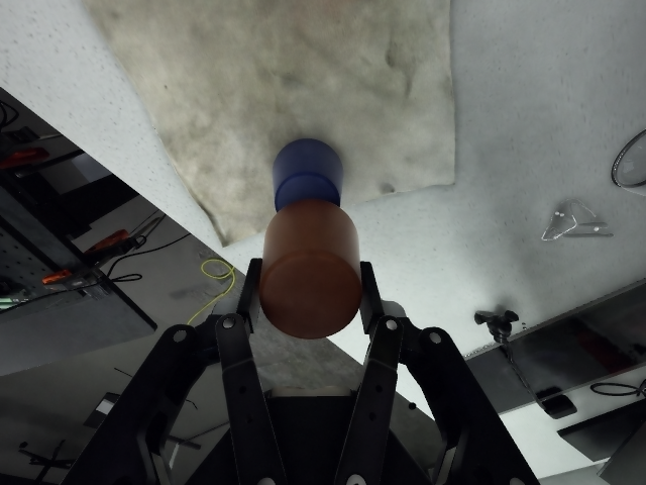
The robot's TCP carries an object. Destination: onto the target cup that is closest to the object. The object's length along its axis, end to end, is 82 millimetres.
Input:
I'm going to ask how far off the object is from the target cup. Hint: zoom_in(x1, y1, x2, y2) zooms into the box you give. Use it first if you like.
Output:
zoom_in(160, 150, 410, 400)
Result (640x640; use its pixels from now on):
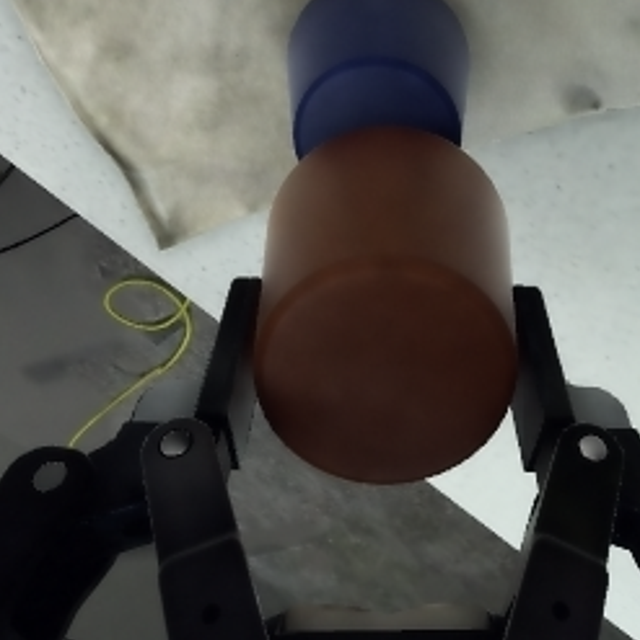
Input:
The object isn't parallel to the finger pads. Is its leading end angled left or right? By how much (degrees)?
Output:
Right, 1°
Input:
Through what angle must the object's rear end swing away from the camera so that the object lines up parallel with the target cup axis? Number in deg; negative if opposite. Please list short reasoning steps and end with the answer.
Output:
If it were straight, the object would be seen about 32° from end-on
It's seen about 20° from end-on
Its rear end leans 32 - 20 = 12° towards the camera, so its leading end points away from the camera
Answer: 12
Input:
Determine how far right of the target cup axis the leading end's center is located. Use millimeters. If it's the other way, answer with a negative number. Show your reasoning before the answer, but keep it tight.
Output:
Leading end at (388, 244), target cup at (377, 142)
Gap along the axis ≈ 11.7 mm
Pushed straight on, it lands at (388, 226)
Its miss has a component of 10.5 px right
Scale that way ≈ 3.04 px/mm
Offset = 10.5 / 3.04 = 3.5 mm
Answer: 3.5
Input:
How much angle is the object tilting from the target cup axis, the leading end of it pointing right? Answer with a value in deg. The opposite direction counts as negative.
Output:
1
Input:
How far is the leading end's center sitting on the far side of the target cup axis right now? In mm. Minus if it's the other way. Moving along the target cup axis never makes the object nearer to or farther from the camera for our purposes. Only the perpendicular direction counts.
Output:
30.9
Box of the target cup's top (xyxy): [294, 61, 460, 213]
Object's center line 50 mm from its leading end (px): (387, 312)
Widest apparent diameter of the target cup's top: 167 px
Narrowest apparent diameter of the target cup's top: 152 px
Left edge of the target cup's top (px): (293, 141)
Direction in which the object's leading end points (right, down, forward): [-0.04, -0.33, 0.94]
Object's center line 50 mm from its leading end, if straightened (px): (390, 347)
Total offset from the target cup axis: 31.1 mm
